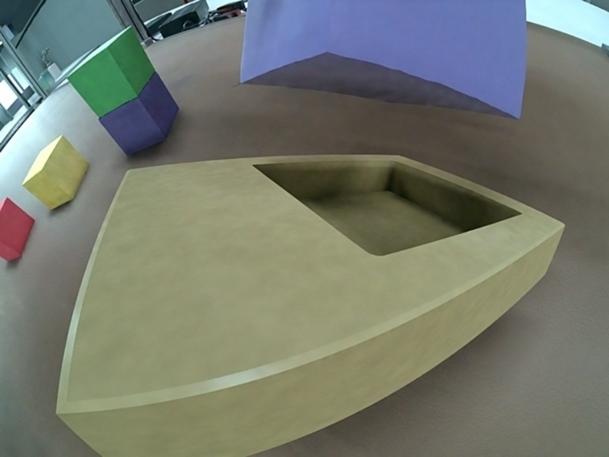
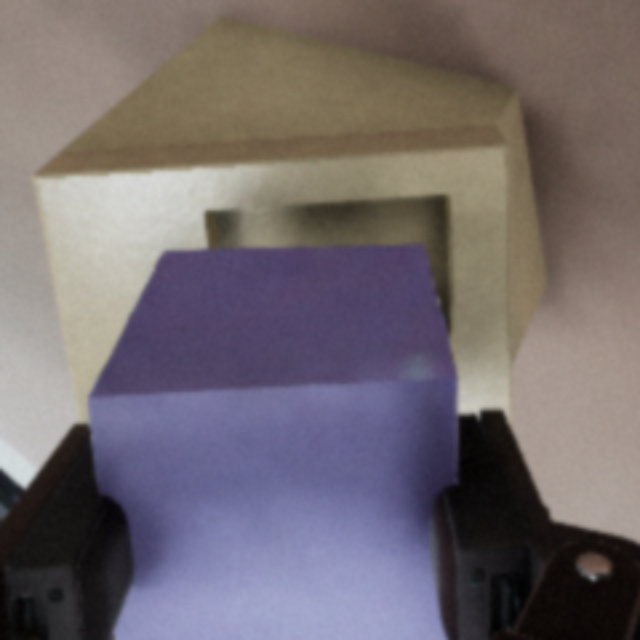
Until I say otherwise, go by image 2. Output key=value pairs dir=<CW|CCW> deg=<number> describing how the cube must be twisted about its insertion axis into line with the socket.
dir=CCW deg=3
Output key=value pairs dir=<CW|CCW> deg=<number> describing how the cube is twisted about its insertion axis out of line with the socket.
dir=CW deg=3
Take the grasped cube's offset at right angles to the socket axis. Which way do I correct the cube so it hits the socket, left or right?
right
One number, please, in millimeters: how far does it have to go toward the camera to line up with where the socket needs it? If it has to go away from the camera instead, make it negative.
-1.4 mm
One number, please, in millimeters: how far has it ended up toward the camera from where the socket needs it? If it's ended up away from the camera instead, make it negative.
+1.4 mm
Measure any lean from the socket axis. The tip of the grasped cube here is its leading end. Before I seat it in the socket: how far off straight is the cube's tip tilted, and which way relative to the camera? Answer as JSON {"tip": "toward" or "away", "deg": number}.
{"tip": "away", "deg": 2}
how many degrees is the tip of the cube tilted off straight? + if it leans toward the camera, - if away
-2°
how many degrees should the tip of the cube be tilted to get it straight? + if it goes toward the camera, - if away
+2°
